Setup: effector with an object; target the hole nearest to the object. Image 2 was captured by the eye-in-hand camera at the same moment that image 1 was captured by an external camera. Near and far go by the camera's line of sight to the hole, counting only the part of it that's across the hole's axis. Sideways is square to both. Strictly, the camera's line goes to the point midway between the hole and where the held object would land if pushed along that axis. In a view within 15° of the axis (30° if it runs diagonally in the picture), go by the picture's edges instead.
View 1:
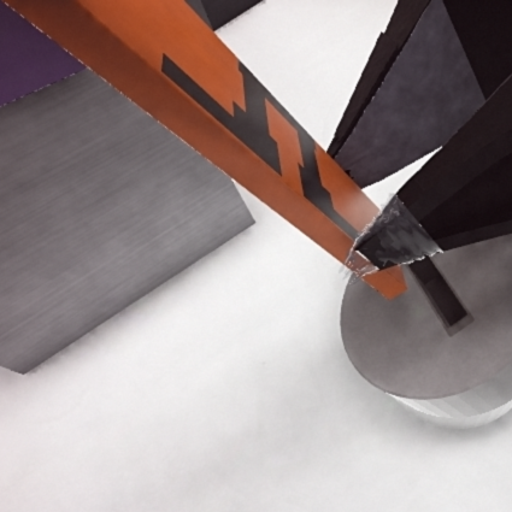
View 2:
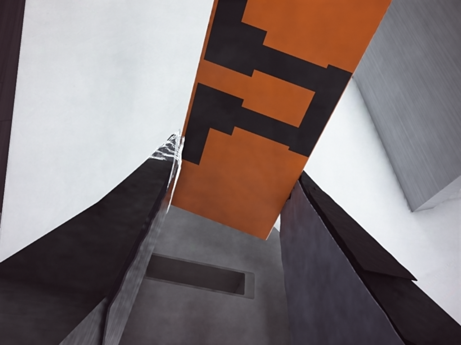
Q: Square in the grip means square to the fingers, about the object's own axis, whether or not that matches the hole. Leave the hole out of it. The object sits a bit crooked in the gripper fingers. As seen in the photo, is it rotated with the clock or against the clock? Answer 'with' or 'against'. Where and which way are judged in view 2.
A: with

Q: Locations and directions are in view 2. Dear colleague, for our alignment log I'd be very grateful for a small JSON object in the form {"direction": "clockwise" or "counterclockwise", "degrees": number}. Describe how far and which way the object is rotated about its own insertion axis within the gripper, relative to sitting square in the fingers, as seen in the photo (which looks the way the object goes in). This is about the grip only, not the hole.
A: {"direction": "clockwise", "degrees": 14}

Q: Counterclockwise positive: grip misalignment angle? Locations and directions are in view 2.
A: -14°

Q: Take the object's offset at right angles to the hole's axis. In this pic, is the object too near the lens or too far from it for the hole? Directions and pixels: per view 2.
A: Too far

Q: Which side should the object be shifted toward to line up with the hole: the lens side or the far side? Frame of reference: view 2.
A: the lens side

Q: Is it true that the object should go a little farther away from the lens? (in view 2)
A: No

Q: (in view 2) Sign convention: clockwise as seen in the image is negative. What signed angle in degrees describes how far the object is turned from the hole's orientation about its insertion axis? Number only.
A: -11

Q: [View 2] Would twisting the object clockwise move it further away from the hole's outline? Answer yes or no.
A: Yes

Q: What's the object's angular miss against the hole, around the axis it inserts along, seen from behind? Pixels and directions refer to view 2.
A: 11 degrees clockwise

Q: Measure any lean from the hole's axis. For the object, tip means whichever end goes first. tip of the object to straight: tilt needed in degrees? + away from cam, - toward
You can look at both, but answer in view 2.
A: +5°

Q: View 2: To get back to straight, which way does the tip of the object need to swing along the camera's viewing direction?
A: Away from the camera

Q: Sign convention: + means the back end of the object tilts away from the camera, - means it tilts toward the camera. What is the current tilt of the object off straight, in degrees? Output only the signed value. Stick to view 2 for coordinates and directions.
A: +5
